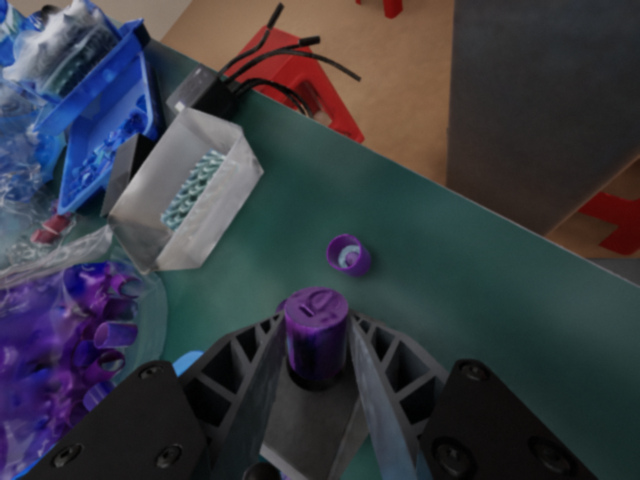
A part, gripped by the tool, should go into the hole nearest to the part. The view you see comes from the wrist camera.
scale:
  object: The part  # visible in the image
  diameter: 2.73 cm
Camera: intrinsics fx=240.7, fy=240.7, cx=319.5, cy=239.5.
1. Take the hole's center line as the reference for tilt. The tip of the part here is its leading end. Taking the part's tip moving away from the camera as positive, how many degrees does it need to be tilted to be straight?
11°

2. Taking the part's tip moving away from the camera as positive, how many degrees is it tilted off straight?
-11°
